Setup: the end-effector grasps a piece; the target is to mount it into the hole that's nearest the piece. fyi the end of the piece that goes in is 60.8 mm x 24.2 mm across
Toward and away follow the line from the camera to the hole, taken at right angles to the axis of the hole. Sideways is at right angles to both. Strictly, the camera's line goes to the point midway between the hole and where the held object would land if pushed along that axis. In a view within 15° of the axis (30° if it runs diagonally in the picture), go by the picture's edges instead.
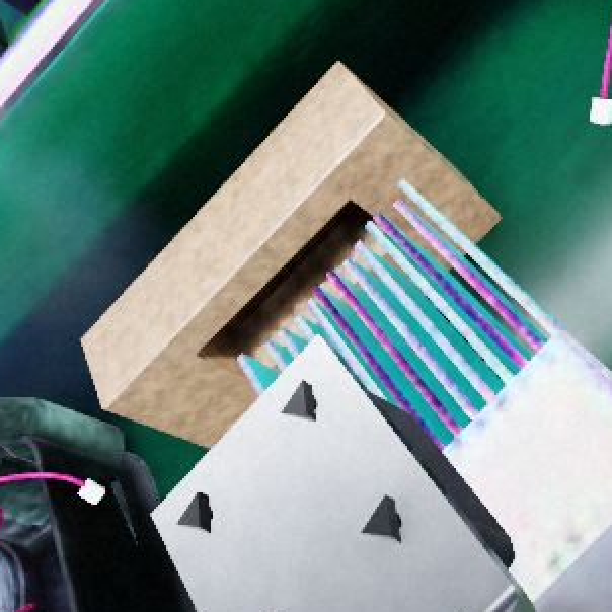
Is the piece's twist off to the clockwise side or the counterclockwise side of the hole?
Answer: clockwise
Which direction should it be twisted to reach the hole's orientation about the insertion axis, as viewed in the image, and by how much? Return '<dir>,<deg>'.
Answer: counterclockwise,2
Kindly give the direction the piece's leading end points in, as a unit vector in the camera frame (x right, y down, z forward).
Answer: [-0.47, -0.56, 0.68]
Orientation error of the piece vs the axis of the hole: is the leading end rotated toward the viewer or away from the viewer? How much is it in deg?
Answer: 0°
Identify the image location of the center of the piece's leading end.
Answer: (345, 287)
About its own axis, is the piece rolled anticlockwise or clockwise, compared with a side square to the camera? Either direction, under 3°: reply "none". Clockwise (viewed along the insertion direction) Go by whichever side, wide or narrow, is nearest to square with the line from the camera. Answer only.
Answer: anticlockwise
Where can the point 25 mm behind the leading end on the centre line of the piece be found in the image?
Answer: (393, 347)
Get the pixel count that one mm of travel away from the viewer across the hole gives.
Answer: 2.5
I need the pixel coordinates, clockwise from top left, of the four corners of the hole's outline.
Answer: (347, 196), (401, 237), (256, 383), (195, 355)
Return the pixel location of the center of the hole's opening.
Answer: (299, 295)
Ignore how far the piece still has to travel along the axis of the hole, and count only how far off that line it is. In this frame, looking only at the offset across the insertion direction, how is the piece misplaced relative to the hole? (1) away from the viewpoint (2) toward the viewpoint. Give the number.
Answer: 2
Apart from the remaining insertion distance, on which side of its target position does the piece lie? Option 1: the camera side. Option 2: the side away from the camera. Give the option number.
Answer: 1
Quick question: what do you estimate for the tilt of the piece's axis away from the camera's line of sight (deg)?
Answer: 46
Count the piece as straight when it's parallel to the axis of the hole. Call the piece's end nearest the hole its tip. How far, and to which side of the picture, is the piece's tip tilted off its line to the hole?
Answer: 4° to the left
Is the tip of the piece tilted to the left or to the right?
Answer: The tip is tilted to the left.
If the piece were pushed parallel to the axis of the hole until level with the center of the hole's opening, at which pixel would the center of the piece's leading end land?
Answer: (313, 238)
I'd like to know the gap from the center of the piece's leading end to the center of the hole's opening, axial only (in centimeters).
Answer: 2.2
